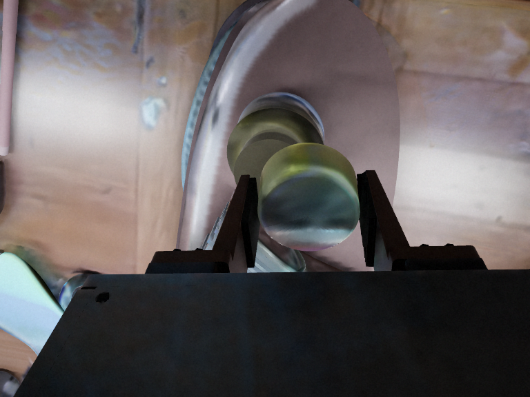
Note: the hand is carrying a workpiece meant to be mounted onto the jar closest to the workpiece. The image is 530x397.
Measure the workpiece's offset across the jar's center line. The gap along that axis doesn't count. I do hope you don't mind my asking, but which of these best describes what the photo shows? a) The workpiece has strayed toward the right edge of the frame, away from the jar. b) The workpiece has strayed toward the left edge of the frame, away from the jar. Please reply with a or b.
a

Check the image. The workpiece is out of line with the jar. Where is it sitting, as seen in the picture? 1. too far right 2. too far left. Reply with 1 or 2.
1

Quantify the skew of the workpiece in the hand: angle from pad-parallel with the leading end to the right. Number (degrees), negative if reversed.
0.2

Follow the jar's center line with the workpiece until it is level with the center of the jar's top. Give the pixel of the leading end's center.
(307, 178)

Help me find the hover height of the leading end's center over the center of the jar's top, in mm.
9.7

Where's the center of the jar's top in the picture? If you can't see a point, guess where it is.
(271, 175)

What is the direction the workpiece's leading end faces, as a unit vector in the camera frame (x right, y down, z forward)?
[0.07, -0.62, 0.78]

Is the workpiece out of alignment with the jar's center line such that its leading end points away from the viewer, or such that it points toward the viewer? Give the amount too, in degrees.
13.8° toward

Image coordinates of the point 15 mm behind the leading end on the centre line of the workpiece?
(308, 205)

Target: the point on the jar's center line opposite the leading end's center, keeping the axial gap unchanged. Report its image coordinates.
(269, 182)

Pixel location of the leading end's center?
(308, 185)

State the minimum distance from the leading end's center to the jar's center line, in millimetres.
18.8
